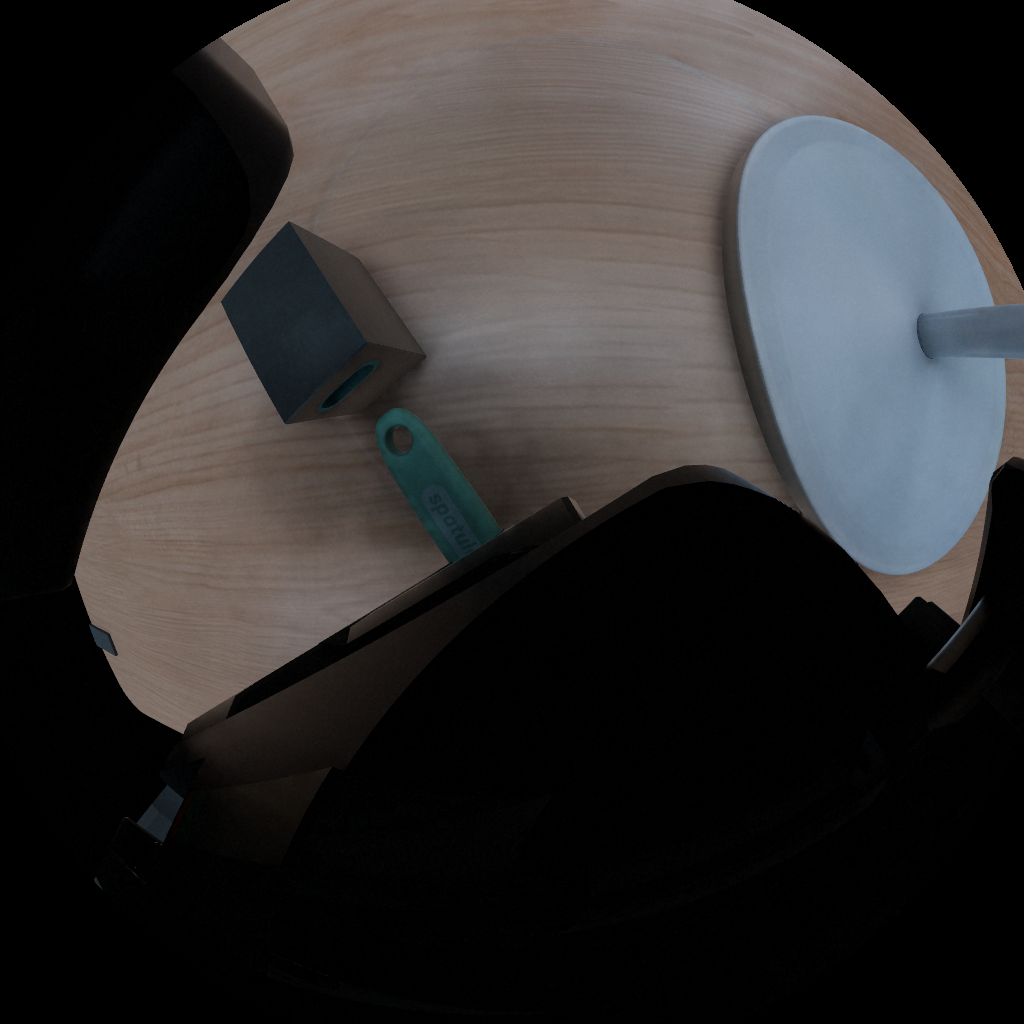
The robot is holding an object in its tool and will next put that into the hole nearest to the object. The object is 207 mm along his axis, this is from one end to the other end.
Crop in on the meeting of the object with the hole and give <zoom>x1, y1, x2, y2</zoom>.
<zoom>330, 320, 570, 560</zoom>
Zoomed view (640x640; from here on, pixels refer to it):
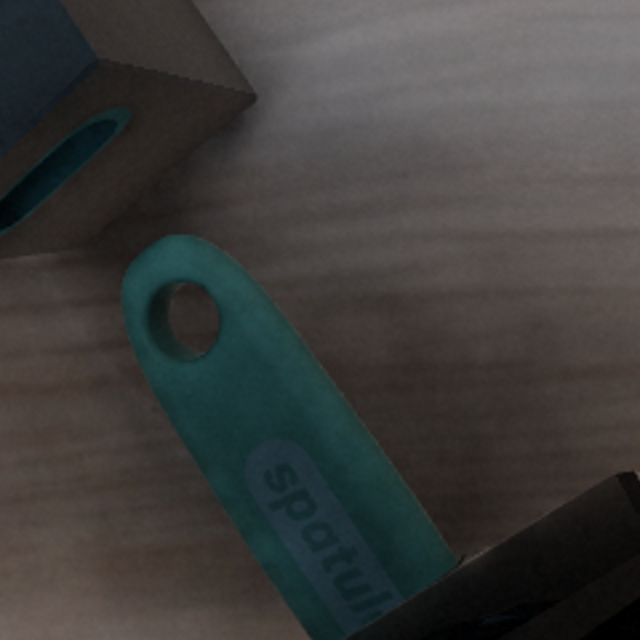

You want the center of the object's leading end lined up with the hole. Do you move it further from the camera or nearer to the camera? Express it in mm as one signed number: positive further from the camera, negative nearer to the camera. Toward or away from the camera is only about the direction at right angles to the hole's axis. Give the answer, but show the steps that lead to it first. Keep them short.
Leading end at (148, 248), hole at (45, 178)
Gap along the axis ≈ 10.7 mm
Pushed straight in, it lands at (92, 163)
Its miss has a component of 13.5 px further from the camera
Scale that way ≈ 3.22 px/mm
Offset = 13.5 / 3.22 = 4.2 mm
Answer: -4.2

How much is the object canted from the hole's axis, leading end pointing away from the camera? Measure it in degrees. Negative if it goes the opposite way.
0

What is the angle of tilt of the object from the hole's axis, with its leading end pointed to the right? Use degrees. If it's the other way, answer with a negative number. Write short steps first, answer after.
Leading end at (148, 248)
30 mm back along its center line: (317, 502)
If it were straight, that would be at (320, 500)
The difference has a component of 3.4 px to the left
At about 10.27 px/mm, that's 3.4 / 10.27 = 0.3 mm
Its back end leans asin(0.3 / 30) = 1° that way, so its leading end points to the right
Answer: 1
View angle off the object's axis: 78°
